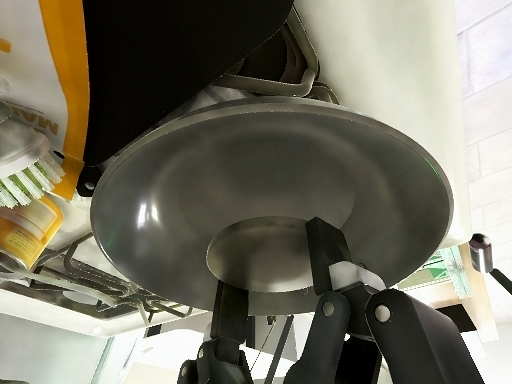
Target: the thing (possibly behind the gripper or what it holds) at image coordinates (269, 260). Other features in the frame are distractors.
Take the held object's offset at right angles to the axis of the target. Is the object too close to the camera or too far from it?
Too close
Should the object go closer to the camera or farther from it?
Farther
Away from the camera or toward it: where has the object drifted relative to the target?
Toward it
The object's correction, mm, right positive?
-2.0 mm
